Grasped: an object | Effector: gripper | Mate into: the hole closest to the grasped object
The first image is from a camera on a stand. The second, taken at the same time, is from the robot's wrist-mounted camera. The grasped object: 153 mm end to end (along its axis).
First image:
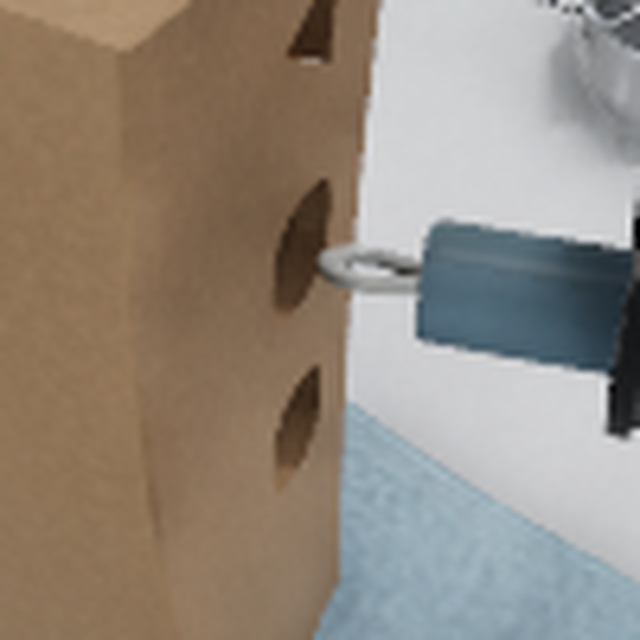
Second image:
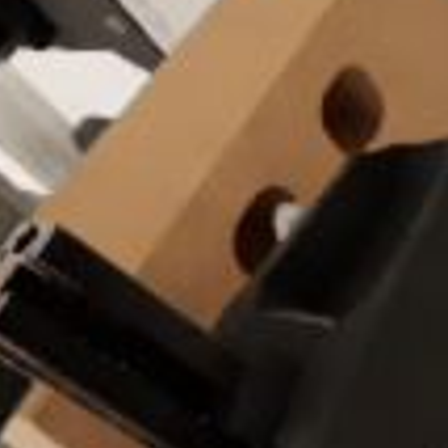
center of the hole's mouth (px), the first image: (302, 252)
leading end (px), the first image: (317, 259)
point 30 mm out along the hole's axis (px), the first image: (546, 334)
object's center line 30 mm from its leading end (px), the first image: (572, 307)
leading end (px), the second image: (281, 237)
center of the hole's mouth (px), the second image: (272, 237)
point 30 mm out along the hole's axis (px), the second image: (403, 252)
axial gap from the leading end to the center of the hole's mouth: 0.21 cm
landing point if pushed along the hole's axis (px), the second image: (273, 236)
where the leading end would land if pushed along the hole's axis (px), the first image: (301, 253)
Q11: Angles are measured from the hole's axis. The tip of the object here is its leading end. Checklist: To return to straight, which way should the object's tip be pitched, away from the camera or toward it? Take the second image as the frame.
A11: The tip should be pitched 9° toward the camera.
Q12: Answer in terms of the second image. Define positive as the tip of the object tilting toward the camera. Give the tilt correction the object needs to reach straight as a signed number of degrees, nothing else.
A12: 9
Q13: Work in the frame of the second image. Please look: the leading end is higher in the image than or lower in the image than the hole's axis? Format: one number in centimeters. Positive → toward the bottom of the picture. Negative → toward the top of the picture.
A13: -0.01
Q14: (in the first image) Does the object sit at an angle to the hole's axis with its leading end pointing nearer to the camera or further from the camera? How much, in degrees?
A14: nearer, 5 deg
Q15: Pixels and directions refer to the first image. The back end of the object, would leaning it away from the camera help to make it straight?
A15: No
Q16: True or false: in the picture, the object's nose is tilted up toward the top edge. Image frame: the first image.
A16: False
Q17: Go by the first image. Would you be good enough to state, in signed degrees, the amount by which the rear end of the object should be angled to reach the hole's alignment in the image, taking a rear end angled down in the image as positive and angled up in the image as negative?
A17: +8°
